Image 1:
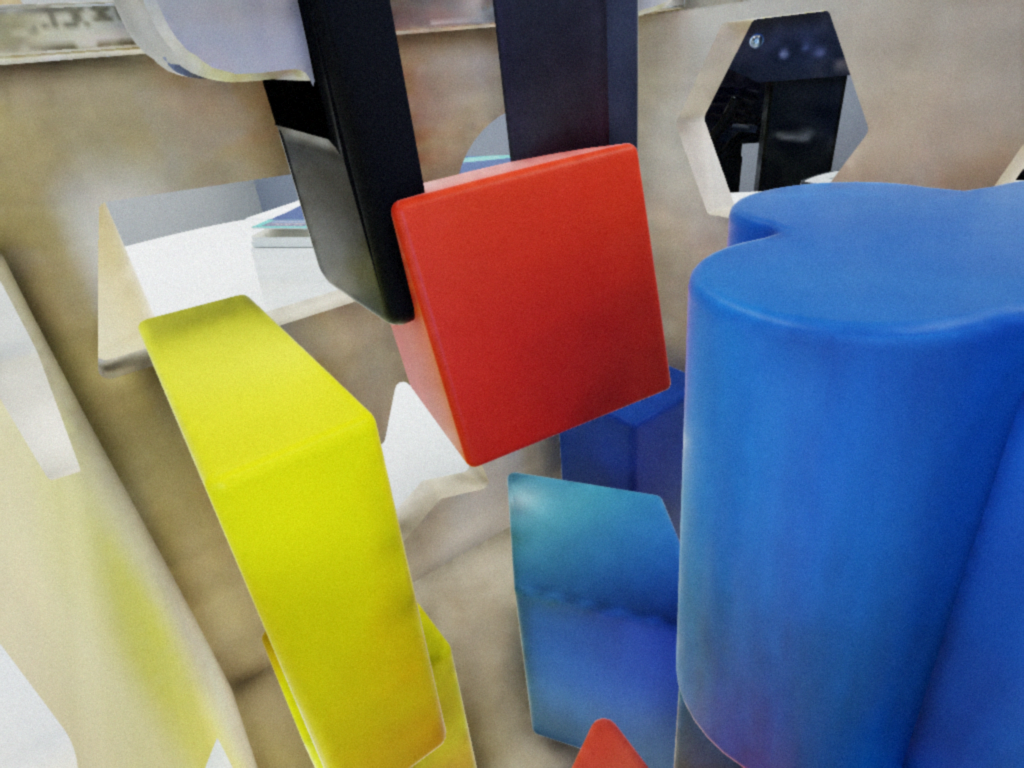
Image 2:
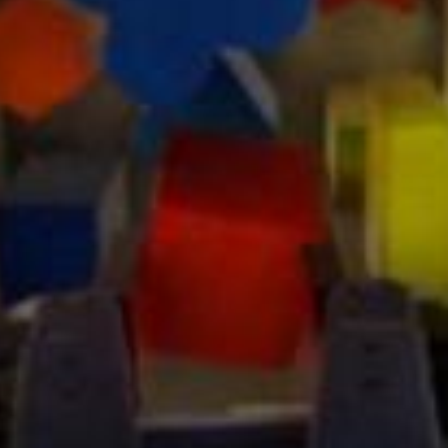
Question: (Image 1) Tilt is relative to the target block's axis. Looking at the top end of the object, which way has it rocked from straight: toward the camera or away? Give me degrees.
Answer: Away from the camera, 3°

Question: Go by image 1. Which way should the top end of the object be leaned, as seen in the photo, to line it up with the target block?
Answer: Right

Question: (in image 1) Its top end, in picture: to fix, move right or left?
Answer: right

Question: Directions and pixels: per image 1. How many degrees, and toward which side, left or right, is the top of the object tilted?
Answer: 7 degrees, left

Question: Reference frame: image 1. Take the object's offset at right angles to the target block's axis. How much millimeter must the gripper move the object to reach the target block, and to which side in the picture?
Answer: 8.2 mm to the right

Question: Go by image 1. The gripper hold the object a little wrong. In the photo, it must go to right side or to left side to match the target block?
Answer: Right side

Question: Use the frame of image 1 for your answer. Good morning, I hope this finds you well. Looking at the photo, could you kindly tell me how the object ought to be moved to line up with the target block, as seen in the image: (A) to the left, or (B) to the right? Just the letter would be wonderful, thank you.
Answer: B

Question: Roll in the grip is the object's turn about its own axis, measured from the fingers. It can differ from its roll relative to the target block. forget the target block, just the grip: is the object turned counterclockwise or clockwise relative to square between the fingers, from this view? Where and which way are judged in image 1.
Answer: clockwise

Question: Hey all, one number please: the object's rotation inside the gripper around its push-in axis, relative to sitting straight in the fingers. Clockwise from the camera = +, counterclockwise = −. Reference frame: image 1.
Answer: 13°

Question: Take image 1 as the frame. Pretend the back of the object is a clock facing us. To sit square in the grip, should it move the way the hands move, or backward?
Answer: It should move backward, 13°.
